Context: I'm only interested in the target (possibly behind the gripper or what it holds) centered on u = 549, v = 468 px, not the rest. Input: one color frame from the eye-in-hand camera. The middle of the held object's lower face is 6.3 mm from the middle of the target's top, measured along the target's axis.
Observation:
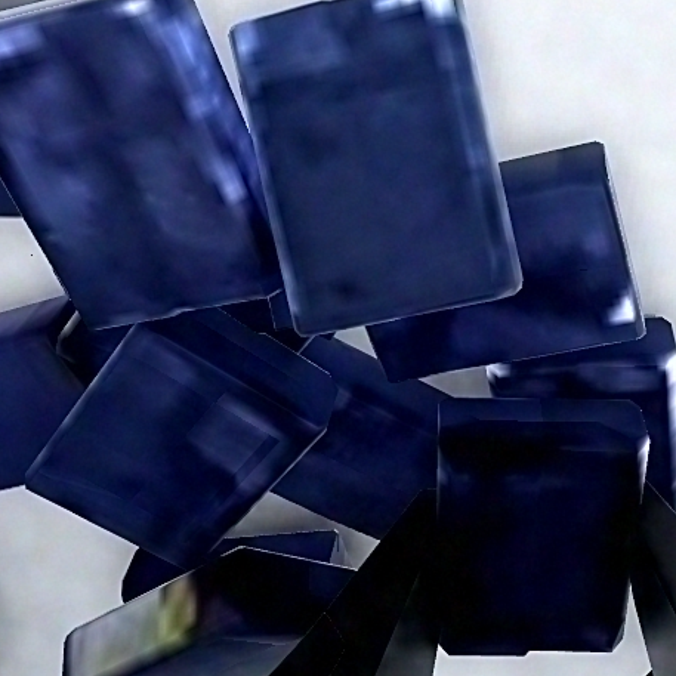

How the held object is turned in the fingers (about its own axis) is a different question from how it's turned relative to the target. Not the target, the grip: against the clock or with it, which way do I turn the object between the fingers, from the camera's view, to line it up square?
against
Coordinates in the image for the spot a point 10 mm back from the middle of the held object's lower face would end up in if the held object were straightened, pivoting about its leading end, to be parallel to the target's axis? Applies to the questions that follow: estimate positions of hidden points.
x=528, y=547
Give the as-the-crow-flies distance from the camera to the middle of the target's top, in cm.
16.6 cm
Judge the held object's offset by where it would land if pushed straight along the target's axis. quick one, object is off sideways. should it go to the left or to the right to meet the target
to the right
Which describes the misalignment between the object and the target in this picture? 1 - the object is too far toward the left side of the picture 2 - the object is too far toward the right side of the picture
1
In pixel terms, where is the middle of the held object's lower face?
x=530, y=501
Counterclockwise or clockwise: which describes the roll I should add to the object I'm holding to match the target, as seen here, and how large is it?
Counterclockwise, 9°.
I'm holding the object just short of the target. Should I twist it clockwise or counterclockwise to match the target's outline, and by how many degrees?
Counterclockwise, 9 degrees.
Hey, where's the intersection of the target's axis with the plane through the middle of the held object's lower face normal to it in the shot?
x=549, y=494
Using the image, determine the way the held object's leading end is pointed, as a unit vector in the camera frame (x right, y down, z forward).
[-0.05, -0.41, 0.91]
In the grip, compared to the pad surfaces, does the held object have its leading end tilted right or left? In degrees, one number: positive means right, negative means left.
-2
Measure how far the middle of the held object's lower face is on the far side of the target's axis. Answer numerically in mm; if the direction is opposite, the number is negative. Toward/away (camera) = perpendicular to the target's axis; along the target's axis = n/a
2
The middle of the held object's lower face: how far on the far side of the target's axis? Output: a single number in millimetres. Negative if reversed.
2
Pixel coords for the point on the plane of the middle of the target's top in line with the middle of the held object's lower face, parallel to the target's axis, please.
x=531, y=475
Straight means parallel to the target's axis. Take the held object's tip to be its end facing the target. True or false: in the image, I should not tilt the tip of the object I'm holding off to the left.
True
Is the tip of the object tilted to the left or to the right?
The tip is tilted to the left.
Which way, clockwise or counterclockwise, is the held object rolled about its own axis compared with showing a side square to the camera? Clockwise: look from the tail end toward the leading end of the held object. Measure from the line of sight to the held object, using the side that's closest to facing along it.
Clockwise
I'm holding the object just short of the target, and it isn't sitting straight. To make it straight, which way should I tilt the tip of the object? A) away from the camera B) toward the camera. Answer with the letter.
B
